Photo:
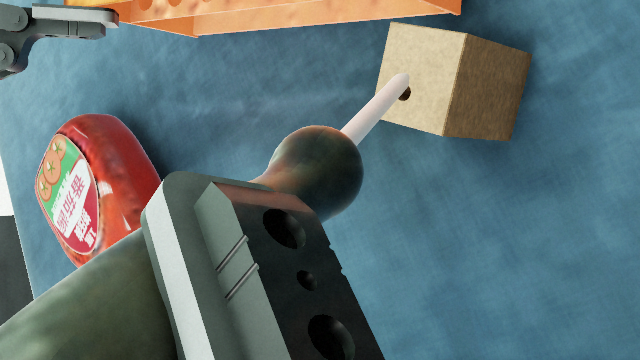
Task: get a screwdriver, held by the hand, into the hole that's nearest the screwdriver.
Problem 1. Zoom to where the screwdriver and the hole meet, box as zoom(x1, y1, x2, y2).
zoom(330, 0, 480, 150)
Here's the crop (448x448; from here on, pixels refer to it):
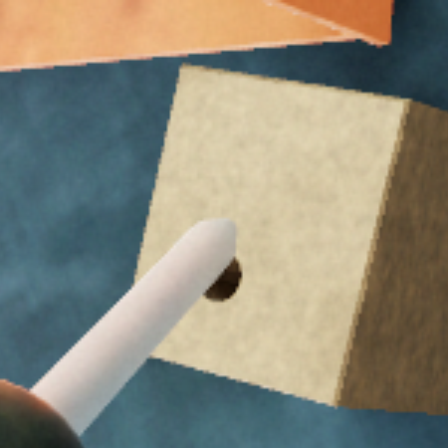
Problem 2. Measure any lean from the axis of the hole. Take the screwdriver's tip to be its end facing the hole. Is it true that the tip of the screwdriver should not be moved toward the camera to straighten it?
No
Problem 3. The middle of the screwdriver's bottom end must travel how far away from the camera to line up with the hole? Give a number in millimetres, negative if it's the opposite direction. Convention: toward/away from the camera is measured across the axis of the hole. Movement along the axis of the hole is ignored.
8.6
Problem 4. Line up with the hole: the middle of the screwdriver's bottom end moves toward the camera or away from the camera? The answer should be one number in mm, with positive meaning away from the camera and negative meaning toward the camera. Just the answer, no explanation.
8.6
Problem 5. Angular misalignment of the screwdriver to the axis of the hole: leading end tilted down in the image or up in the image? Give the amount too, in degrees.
17° up
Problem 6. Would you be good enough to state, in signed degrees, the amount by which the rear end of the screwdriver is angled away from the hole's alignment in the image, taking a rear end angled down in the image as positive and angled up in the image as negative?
+17°
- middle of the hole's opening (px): x=219, y=276
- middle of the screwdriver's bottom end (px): x=226, y=229
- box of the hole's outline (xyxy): [197, 250, 241, 302]
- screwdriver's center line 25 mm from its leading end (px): x=169, y=290
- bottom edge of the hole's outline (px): x=214, y=302
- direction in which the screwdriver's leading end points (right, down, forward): [0.34, -0.38, 0.86]
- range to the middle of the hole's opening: 25.0 cm
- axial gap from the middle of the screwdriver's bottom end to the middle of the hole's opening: 13.3 mm
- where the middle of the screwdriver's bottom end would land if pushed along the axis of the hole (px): x=287, y=241
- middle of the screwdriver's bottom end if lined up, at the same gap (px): x=156, y=266
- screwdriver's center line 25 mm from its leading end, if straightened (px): x=94, y=204
